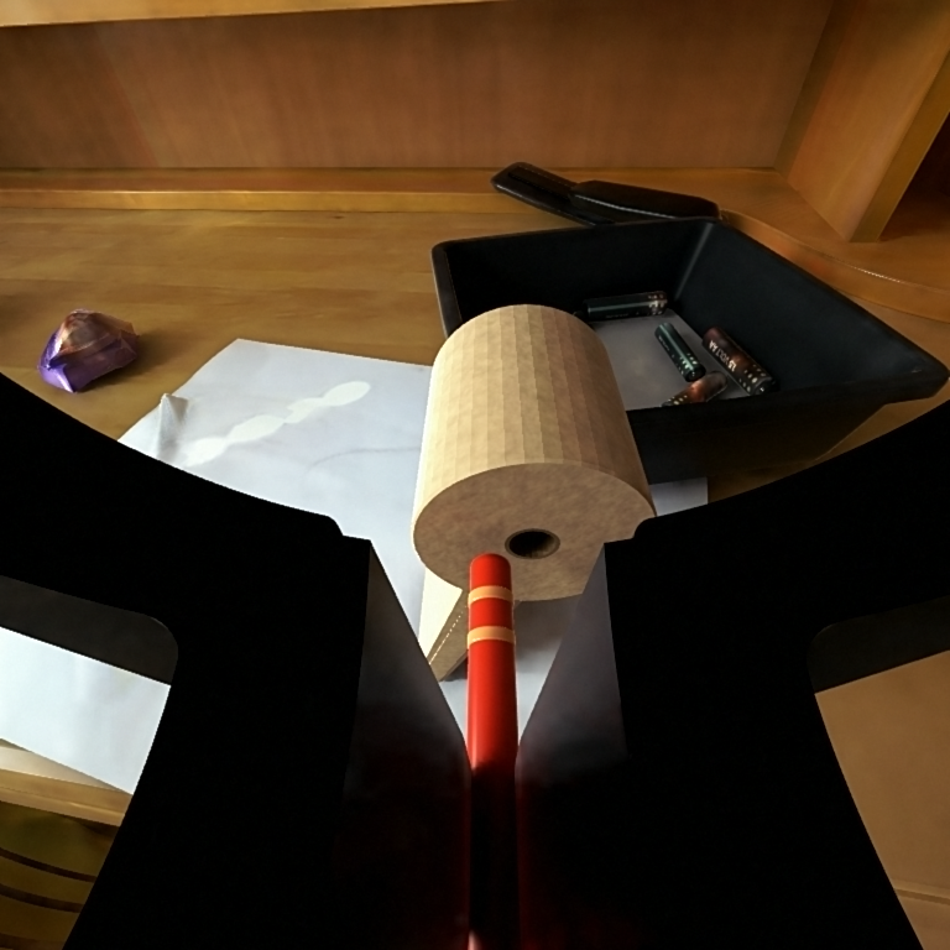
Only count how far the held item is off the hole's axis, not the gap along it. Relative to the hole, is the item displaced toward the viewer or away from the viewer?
Toward the viewer
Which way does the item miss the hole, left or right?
left
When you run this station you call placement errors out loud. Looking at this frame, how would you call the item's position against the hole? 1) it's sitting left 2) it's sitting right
1
